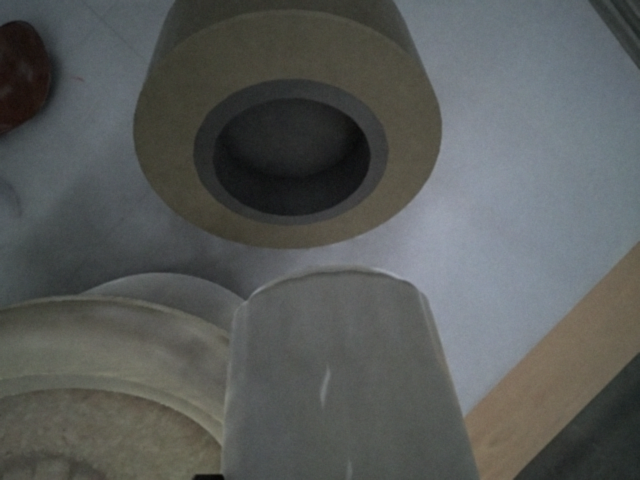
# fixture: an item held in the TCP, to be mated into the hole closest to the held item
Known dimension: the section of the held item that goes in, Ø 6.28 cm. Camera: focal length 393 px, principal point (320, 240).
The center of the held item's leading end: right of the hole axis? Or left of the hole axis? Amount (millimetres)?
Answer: Right, 9.7 mm
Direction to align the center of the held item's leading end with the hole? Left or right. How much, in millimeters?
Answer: Left, 9.7 mm
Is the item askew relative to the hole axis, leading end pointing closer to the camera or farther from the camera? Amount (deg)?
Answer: 0°
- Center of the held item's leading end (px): (329, 308)
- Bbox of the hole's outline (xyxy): [212, 98, 370, 216]
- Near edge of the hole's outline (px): (285, 97)
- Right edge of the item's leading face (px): (413, 301)
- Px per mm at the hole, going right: 2.4
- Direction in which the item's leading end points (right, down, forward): [-0.08, -0.81, 0.58]
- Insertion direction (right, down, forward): [-0.07, -0.81, 0.59]
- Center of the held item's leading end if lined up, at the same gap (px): (299, 311)
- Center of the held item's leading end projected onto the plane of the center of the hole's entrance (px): (315, 165)
